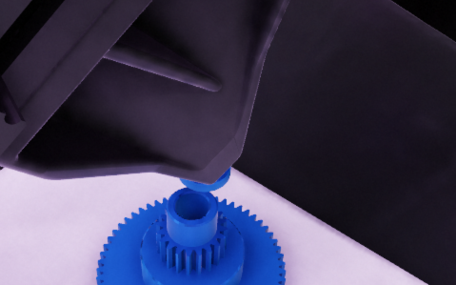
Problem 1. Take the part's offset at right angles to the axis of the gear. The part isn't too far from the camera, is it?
No, it isn't.
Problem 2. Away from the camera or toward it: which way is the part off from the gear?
toward
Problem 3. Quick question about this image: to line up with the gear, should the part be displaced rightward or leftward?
It should be displaced leftward.
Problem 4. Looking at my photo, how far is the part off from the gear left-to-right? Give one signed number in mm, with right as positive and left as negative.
+3.1 mm
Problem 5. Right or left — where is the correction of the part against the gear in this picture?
Left
